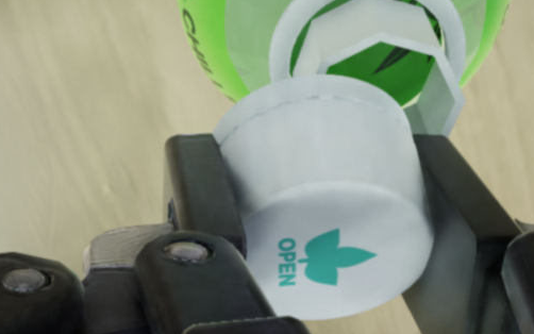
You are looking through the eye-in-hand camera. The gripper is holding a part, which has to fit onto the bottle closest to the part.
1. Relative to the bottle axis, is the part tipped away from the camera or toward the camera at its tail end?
away

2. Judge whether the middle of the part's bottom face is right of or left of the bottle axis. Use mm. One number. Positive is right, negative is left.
-12

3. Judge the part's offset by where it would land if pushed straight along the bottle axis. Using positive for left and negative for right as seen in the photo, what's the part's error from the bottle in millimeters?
+12 mm

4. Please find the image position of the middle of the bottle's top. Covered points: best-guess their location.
(381, 108)

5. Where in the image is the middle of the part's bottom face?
(307, 149)

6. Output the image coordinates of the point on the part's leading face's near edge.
(286, 77)

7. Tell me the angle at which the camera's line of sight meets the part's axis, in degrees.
47°

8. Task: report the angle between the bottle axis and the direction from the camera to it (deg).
27°

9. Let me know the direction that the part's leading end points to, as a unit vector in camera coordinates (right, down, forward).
[0.00, -0.78, 0.63]

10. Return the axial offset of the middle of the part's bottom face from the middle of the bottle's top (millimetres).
9 mm

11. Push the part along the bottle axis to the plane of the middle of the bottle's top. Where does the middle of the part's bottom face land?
(303, 121)
